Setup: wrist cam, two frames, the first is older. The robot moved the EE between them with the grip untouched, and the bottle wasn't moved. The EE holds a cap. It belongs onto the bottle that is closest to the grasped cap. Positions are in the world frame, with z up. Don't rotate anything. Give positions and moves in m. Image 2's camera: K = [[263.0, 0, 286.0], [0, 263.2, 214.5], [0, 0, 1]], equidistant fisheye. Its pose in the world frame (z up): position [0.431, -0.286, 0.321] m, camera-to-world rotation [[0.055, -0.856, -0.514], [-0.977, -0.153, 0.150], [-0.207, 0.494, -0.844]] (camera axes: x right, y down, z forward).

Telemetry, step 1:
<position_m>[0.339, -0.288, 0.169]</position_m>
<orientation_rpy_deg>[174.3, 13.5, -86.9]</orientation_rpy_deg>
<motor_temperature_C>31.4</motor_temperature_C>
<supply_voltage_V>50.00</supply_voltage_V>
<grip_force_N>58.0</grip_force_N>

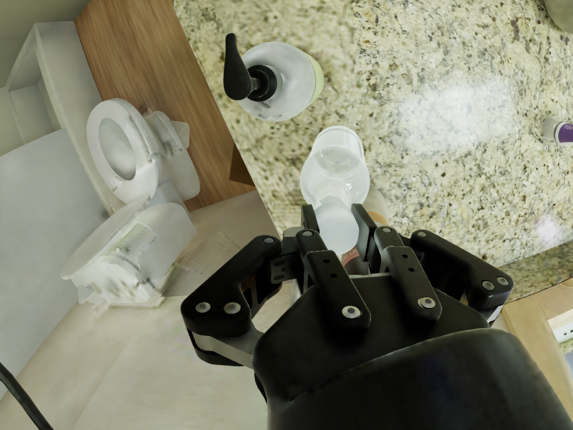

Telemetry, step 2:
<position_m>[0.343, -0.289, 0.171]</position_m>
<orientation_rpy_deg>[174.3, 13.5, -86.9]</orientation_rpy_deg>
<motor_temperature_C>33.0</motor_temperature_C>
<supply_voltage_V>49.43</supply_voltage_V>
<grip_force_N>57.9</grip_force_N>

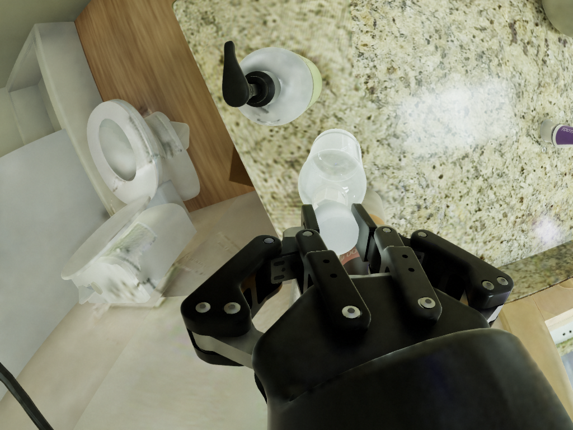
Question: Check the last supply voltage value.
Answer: 49.43 V
